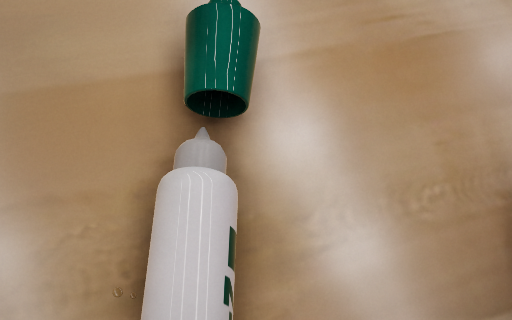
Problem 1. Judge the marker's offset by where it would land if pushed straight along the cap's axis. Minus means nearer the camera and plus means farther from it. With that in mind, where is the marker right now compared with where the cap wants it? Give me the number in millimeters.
+4 mm
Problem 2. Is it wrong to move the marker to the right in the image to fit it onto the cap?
No
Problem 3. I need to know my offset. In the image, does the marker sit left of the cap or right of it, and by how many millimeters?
Left of it, 3 mm
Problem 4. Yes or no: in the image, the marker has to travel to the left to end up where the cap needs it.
No
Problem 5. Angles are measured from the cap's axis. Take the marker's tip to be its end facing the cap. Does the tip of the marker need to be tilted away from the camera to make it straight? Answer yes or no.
no
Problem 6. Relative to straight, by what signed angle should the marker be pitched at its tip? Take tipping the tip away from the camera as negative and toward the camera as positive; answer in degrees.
+10°
